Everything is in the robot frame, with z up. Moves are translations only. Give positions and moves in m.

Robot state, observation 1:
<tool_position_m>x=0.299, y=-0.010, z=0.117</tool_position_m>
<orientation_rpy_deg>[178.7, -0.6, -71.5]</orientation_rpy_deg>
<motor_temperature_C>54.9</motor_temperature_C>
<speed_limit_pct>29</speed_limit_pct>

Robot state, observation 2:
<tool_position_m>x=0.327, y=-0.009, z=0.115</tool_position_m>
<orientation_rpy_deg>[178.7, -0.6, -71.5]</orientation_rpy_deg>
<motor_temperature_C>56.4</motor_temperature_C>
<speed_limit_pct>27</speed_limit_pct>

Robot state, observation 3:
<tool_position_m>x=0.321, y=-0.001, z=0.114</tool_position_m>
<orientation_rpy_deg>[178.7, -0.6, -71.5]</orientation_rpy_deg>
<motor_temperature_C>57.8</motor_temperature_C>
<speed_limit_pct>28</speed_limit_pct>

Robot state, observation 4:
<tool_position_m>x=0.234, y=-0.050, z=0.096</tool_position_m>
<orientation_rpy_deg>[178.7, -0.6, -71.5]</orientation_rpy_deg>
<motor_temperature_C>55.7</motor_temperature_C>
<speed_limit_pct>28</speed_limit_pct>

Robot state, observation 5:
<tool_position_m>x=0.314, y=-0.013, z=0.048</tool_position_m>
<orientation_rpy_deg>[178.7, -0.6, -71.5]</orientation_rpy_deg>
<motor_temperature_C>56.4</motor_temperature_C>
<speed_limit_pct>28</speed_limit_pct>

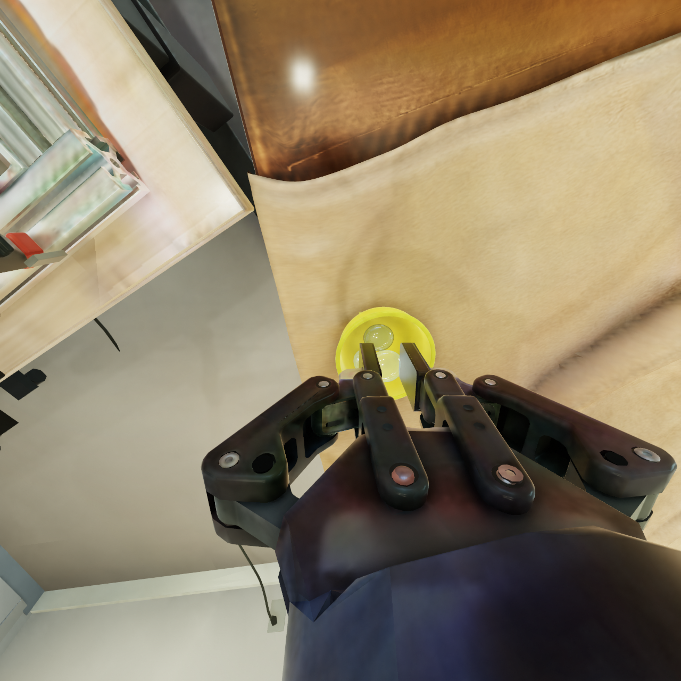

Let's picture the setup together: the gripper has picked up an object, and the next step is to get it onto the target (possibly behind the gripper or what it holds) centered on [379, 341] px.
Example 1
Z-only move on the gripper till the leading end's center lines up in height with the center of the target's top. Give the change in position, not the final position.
x=0.000, y=0.000, z=-0.026
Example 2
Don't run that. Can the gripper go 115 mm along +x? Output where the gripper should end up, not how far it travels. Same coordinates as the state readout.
x=0.429, y=-0.013, z=0.048
